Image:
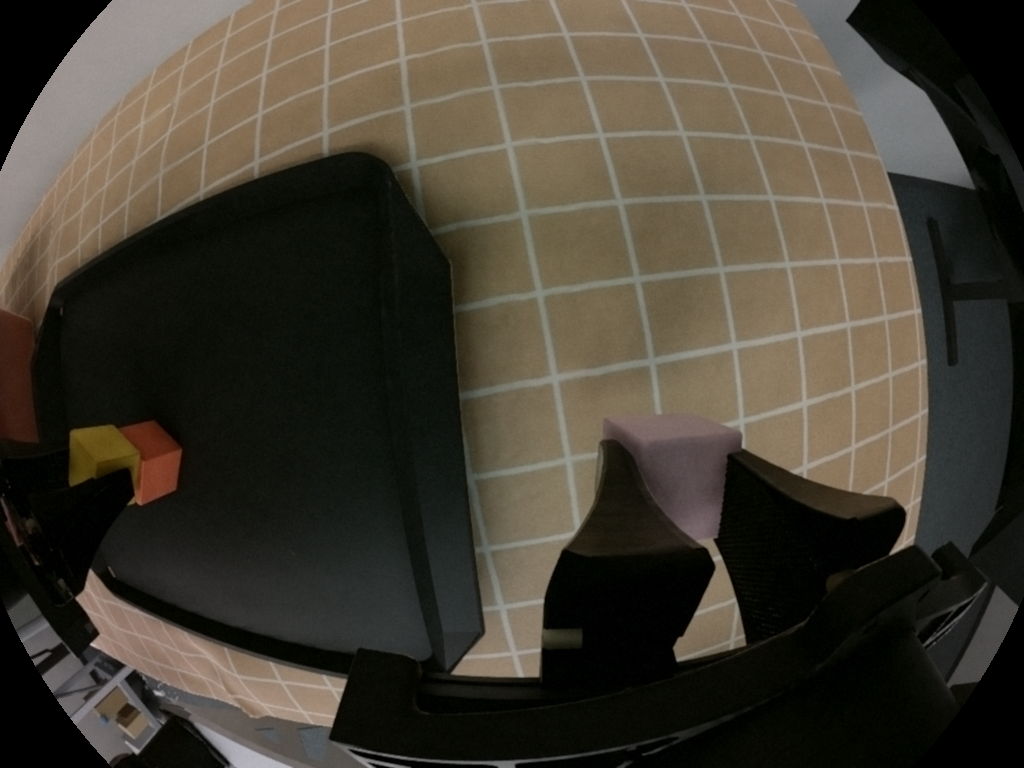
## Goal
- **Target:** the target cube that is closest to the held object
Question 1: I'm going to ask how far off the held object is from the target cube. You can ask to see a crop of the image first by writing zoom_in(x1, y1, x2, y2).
zoom_in(60, 390, 240, 570)
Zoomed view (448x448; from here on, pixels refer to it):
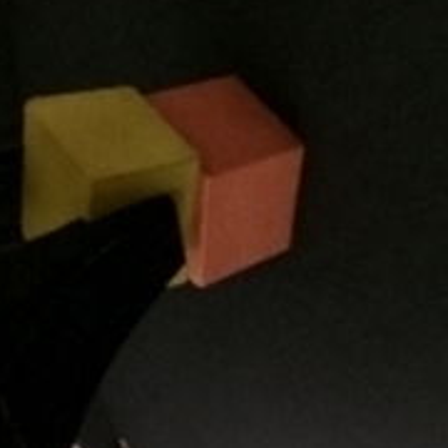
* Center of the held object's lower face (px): [158, 182]
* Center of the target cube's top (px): [166, 193]
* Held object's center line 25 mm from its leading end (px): [82, 200]
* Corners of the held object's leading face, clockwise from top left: [132, 84], [202, 156], [190, 281], [119, 205]
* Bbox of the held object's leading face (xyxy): [119, 84, 202, 281]
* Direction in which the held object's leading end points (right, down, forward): [-0.04, -0.01, 1.00]
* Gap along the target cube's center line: 2.7 mm
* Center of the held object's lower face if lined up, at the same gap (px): [158, 196]
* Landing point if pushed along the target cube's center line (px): [166, 179]
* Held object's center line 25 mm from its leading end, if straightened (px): [81, 209]
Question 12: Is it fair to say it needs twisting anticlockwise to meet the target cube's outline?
No
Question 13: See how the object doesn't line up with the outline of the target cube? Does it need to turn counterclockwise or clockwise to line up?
clockwise
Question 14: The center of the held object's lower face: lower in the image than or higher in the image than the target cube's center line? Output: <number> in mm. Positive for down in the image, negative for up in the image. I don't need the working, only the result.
-3.2
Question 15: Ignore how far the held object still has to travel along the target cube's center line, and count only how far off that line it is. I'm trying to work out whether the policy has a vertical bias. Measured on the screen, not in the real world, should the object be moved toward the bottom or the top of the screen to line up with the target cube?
Bottom
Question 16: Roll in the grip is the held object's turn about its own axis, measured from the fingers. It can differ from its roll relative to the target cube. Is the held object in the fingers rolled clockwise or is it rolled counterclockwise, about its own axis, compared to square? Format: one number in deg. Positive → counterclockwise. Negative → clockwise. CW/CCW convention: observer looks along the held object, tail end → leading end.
-1
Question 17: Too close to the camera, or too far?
Too close.
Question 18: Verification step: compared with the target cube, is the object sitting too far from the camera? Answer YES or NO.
NO
